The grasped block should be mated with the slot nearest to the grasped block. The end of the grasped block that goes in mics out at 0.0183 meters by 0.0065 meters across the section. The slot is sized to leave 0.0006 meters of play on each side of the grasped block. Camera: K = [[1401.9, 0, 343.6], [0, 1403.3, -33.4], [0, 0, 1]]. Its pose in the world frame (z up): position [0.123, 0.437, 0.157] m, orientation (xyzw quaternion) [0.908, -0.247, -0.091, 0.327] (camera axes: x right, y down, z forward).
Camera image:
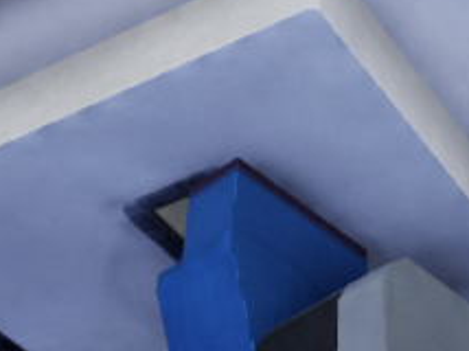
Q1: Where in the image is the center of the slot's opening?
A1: (234, 253)
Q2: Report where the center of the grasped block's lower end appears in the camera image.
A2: (280, 220)
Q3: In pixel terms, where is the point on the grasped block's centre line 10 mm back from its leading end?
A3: (277, 304)
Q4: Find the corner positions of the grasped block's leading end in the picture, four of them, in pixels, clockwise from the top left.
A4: (188, 188), (237, 156), (367, 250), (319, 279)
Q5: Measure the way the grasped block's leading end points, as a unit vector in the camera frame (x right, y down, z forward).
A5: [-0.01, -0.63, 0.78]
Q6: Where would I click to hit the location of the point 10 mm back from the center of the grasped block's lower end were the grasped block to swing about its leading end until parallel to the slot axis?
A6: (276, 305)
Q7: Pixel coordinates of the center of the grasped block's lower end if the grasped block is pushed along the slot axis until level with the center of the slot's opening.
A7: (281, 189)
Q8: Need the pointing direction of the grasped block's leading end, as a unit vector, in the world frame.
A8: [-0.02, -0.01, -1.00]
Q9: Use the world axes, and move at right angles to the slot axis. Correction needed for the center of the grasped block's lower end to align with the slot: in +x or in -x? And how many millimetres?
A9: 9.6 mm -x
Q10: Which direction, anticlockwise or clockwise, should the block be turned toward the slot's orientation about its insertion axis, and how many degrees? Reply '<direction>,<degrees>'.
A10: clockwise,11
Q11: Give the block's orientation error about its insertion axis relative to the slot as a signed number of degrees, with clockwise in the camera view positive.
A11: -11°
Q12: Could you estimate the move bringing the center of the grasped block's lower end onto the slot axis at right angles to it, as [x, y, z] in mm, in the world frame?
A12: [-9.6, -5.9, 0.0]
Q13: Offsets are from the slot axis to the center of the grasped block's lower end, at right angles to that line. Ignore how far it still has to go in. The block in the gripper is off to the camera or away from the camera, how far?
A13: To the camera, 10.4 mm.
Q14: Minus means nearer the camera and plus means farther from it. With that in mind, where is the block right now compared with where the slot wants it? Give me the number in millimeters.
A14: -10.4 mm
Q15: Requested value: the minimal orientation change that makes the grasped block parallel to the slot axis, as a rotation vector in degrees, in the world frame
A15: [0, -1, 0]
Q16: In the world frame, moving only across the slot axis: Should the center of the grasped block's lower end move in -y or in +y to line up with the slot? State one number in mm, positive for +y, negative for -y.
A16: -5.9
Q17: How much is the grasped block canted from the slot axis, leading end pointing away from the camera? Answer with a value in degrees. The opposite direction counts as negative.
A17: +1
